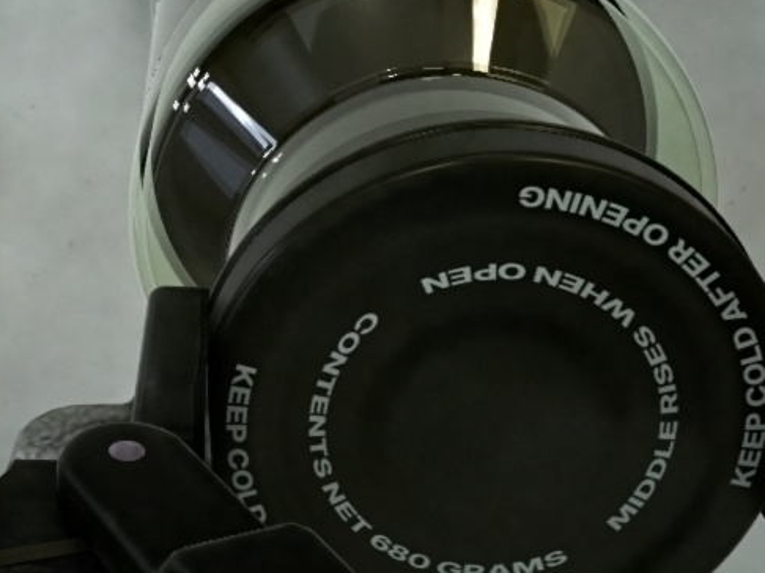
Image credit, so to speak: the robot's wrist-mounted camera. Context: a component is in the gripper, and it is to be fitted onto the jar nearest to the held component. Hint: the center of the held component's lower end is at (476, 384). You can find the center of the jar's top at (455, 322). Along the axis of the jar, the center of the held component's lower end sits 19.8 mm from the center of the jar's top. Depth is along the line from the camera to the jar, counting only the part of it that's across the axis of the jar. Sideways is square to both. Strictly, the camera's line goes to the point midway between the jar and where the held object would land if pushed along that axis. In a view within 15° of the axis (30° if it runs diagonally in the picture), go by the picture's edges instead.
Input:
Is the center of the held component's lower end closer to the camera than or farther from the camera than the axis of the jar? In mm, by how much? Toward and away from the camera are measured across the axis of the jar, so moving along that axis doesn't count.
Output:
Closer, 2.9 mm
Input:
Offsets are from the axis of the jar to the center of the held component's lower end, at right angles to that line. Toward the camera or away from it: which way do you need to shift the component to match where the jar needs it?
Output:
Away
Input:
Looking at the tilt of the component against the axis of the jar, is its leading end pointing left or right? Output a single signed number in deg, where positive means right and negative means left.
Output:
0
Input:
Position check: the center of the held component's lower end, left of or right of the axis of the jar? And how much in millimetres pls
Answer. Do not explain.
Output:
Left, 0.2 mm
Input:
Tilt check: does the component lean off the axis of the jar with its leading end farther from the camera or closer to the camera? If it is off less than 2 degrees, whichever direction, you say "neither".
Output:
neither
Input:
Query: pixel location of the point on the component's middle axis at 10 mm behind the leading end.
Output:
(493, 432)
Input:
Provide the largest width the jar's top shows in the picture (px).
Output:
459 px
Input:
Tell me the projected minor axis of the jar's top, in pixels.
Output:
396 px
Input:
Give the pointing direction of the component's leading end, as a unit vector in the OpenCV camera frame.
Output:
[0.04, -0.34, 0.94]
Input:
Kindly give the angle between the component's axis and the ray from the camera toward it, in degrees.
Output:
33 degrees
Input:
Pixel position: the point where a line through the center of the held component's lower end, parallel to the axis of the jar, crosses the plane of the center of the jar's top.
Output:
(447, 304)
